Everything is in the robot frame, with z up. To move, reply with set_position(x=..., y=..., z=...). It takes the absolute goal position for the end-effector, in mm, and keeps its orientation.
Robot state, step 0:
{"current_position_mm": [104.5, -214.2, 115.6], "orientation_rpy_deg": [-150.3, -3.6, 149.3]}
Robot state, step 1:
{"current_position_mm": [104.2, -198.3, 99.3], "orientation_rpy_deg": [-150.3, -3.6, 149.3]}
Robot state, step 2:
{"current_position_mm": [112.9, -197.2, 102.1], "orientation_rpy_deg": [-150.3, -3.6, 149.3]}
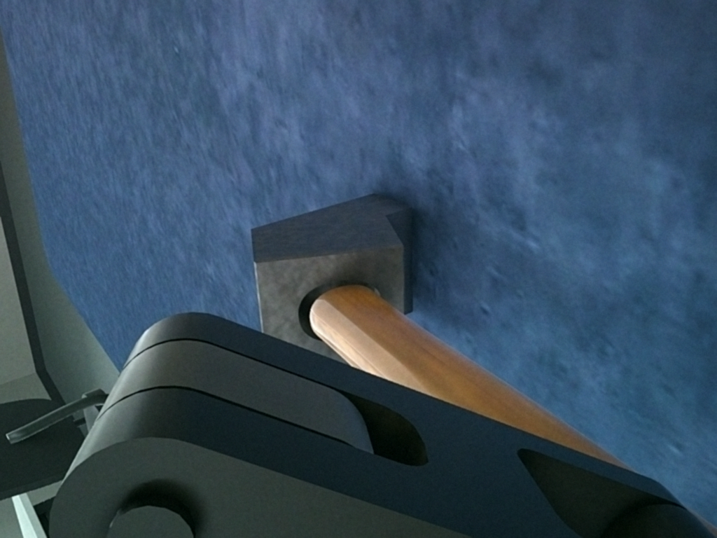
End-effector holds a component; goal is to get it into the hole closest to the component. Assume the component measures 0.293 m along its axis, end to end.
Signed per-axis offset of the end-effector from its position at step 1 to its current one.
[8.7, 1.1, 2.8]
